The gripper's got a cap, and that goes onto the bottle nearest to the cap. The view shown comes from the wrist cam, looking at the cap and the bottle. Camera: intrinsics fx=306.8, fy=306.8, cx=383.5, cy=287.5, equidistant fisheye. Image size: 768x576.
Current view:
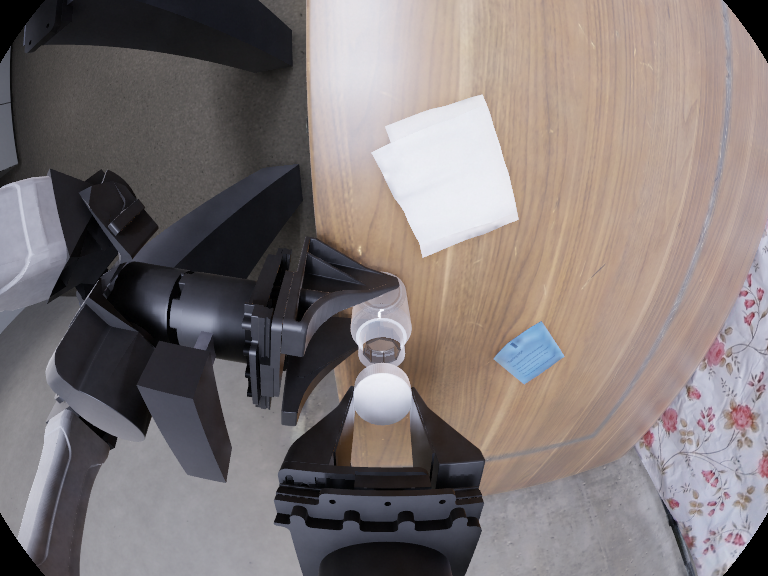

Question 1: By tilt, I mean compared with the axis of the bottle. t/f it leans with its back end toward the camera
true
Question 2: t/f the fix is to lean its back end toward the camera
false
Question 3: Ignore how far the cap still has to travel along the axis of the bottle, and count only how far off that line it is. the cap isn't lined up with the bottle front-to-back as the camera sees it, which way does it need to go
forward, toward the camera
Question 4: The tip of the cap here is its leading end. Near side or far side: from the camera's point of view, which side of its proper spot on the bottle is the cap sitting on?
Far side
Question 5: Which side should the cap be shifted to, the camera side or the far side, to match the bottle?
The camera side, 12.8 mm.
